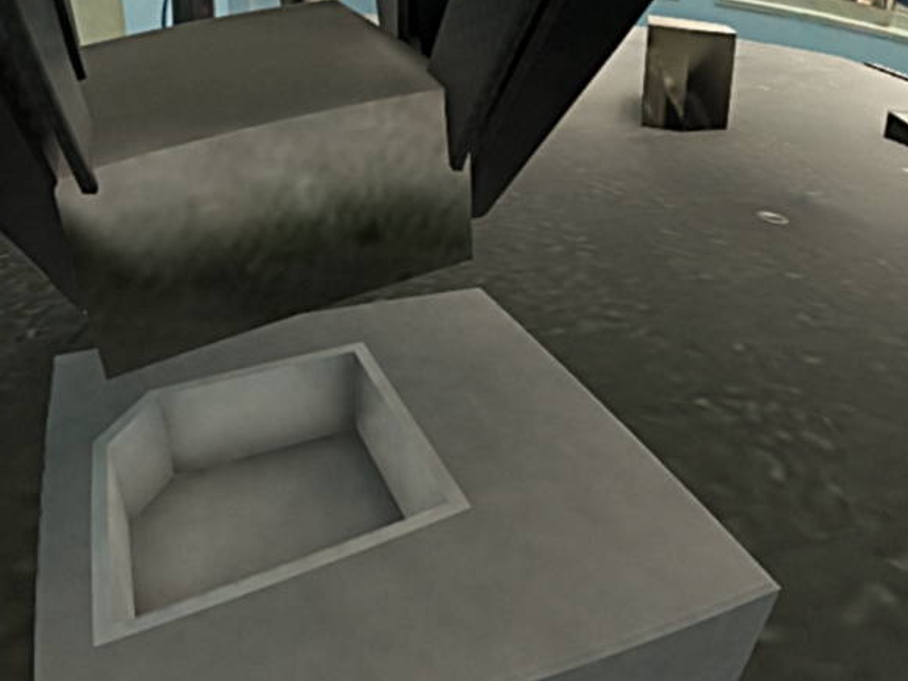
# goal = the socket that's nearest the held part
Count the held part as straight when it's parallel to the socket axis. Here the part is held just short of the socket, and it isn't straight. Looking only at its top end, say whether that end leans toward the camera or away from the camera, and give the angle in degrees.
Toward the camera, 1.9°
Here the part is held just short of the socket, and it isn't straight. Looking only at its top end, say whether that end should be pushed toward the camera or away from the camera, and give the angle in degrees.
Away from the camera, 1.9°
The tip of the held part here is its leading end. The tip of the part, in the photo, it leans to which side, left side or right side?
right
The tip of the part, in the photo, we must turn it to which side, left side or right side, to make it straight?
left
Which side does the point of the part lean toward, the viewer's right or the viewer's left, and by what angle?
The viewer's right, 3.8°
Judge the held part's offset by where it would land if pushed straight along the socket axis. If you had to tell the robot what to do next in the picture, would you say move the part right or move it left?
I'd say move it left.
